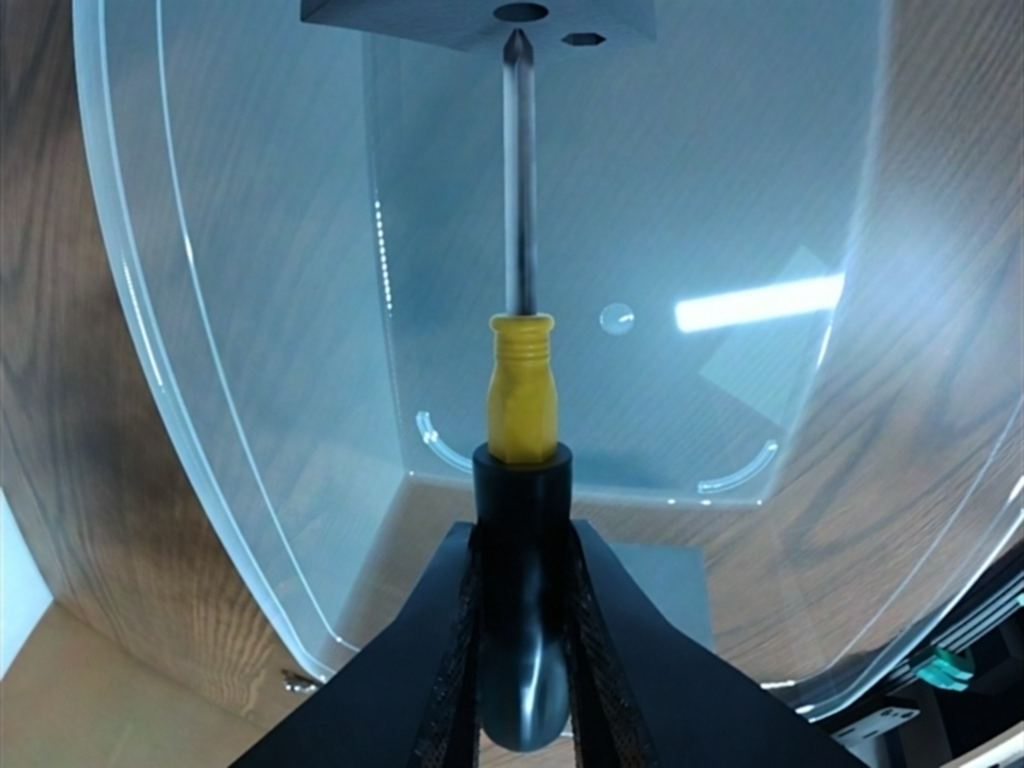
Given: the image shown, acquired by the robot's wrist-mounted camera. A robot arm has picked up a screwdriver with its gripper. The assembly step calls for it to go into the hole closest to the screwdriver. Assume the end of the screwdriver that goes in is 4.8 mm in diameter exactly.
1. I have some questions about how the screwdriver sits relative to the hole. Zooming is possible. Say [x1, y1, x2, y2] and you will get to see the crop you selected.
[420, 0, 660, 240]
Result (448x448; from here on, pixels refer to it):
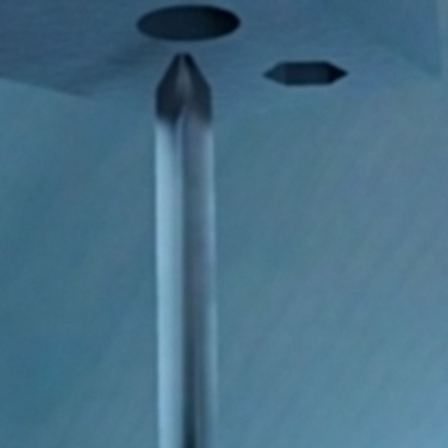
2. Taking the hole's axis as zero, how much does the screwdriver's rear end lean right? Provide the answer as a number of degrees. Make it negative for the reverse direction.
-1
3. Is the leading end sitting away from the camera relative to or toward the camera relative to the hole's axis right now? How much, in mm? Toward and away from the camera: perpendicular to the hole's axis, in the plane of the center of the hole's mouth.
0 mm
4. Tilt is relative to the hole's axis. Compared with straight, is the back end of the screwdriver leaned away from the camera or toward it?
Toward the camera
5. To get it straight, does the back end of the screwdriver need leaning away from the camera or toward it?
Away from the camera
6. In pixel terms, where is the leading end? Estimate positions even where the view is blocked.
(182, 54)
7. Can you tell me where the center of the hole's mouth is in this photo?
(188, 24)
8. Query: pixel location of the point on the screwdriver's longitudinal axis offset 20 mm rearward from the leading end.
(186, 261)
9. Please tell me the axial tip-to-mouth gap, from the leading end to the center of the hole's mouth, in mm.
3 mm
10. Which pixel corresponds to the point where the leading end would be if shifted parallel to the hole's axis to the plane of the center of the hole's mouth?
(181, 24)
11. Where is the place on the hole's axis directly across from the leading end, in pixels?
(189, 53)
